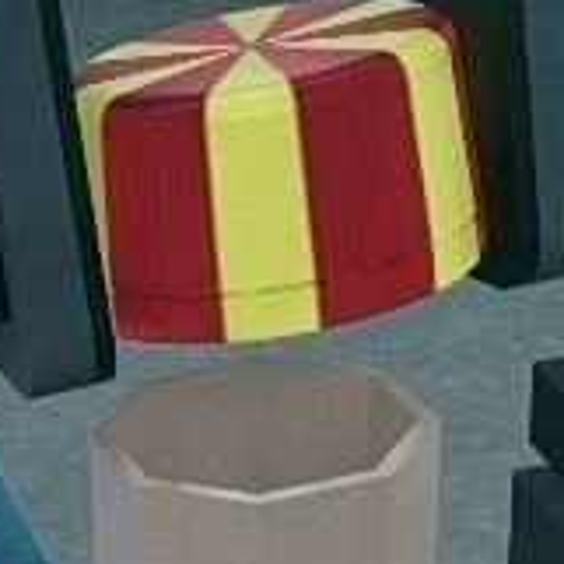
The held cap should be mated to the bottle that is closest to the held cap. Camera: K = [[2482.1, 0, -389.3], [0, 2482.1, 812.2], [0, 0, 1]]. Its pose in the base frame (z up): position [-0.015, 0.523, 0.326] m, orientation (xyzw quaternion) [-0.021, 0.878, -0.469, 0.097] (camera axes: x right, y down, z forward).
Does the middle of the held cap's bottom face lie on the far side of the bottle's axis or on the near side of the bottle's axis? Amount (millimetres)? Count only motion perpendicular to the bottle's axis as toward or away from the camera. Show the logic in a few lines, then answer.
Leading end at [274, 274], bottle at [261, 425]
Gap along the axis ≈ 7.9 mm
Pushed straight on, it lands at [275, 366]
Its miss has a component of 57.9 px to the far side
Scale that way ≈ 5.4 px/mm
Offset = 57.9 / 5.4 = 10.7 mm
Final answer: far side, 10.7 mm
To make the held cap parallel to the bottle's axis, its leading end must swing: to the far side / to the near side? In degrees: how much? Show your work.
If it were straight, the held cap would be seen about 68° from end-on
It's seen about 73° from end-on
Its rear end leans 73 - 68 = 5° to the far side, so its leading end points to the near side
Final answer: far side, 5 degrees
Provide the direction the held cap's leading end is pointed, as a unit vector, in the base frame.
[-0.08, 0.10, -0.99]
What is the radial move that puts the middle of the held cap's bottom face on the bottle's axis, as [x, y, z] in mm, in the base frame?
[2.0, 10.6, 0.0]
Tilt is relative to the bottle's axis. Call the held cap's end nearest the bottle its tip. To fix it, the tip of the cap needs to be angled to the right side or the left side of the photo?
It needs to be angled to the left side.
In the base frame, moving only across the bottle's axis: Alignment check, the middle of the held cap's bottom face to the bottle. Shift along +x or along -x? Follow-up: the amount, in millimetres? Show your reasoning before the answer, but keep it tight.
Move right ≈ -1.1 mm, along [-1.00, 0.08, 0.00]
Move to the far side ≈ -10.7 mm, along [-0.08, -1.00, 0.00]
x: -1.1 × -1.0 + -10.7 × -0.08 = 2.0 mm
Final answer: +x, 2.0 mm
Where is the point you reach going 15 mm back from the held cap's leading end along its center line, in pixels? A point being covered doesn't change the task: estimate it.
[254, 85]
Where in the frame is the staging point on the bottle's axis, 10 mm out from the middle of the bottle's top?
[260, 304]
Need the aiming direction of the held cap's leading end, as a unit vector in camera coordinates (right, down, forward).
[0.22, 0.87, 0.44]
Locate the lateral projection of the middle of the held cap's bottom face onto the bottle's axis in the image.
[260, 330]
